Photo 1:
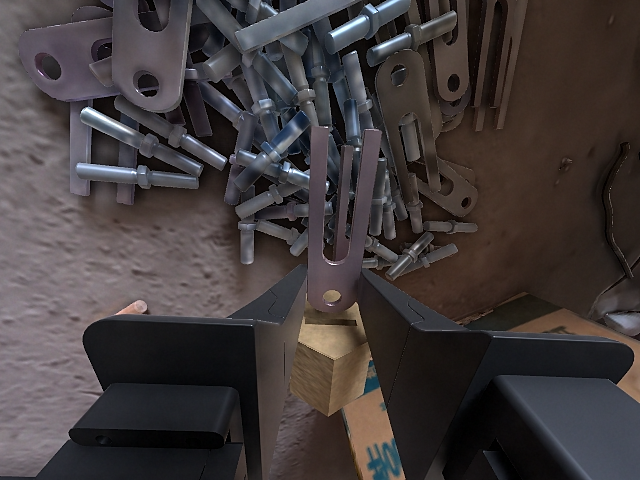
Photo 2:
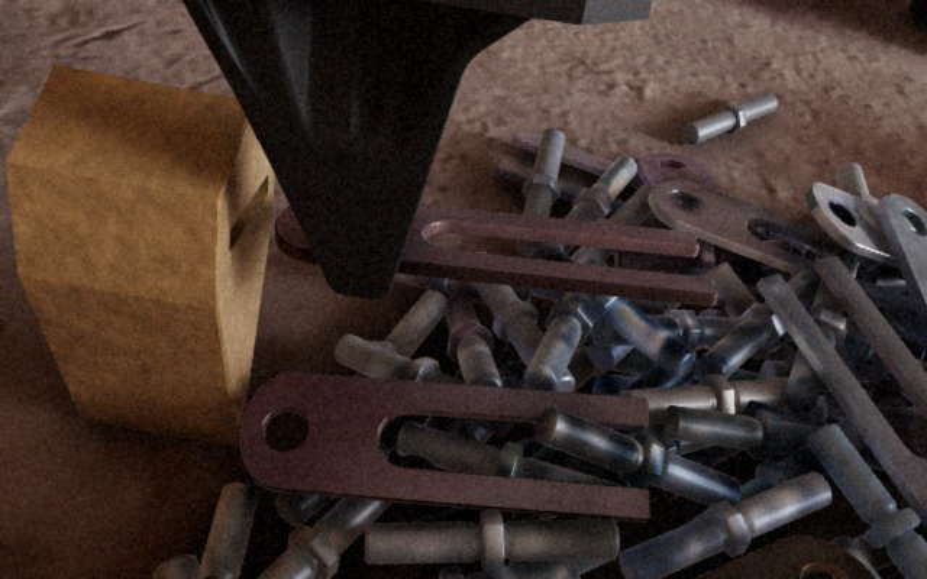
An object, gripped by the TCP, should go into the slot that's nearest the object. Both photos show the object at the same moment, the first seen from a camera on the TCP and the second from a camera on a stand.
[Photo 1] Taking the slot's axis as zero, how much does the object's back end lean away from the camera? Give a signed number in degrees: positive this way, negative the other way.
-4
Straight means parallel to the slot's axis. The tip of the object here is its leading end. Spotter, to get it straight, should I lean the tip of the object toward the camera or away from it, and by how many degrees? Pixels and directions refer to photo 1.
Toward the camera, 4°
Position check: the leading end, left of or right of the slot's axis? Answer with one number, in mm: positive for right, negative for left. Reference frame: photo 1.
-1
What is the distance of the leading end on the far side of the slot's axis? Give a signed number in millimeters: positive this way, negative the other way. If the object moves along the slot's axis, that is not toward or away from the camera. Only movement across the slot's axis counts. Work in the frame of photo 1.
+2
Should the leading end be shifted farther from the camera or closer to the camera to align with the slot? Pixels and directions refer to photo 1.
closer
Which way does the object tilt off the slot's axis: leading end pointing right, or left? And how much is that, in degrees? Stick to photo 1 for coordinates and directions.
0°
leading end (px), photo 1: [330, 311]
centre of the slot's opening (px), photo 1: [330, 321]
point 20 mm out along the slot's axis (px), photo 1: [333, 289]
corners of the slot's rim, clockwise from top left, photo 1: [305, 317], [355, 319], [357, 326], [304, 324]
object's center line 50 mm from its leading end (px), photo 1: [338, 222]
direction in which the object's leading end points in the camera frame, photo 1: [-0.05, 0.91, 0.40]
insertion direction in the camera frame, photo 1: [-0.06, 0.94, 0.33]
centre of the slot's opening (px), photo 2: [250, 210]
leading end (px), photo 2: [277, 222]
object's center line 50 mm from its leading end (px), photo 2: [522, 248]
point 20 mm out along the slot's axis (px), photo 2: [348, 228]
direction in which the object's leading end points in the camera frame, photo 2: [-0.99, -0.10, 0.00]
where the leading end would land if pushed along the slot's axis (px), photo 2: [250, 218]
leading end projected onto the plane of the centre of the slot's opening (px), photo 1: [329, 319]
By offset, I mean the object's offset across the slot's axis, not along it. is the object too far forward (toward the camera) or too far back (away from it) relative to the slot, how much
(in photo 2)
too far back, 1 mm
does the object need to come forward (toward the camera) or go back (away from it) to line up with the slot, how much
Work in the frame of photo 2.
forward, 1 mm
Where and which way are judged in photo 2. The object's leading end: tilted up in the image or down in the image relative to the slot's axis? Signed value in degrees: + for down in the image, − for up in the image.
+4
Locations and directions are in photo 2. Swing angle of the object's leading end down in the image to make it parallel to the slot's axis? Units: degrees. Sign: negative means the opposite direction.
-4
